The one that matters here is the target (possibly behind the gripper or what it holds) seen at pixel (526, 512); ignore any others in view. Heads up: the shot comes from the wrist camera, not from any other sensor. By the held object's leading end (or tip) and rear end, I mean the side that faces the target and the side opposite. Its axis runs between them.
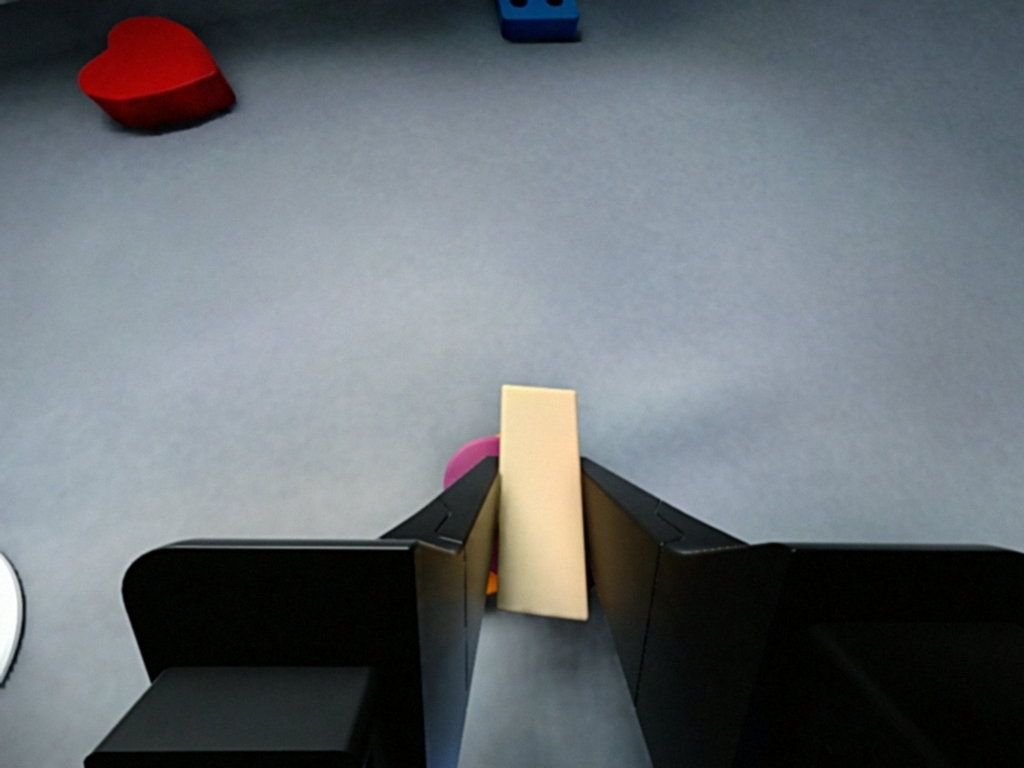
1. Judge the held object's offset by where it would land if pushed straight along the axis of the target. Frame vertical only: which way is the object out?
Toward the top

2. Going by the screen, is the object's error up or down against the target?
The error is up on the screen.

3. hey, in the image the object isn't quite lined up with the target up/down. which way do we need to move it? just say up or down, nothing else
down

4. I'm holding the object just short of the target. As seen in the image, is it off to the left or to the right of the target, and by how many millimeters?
To the right, 2 mm

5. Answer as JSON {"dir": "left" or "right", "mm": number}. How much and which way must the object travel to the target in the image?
{"dir": "left", "mm": 2}
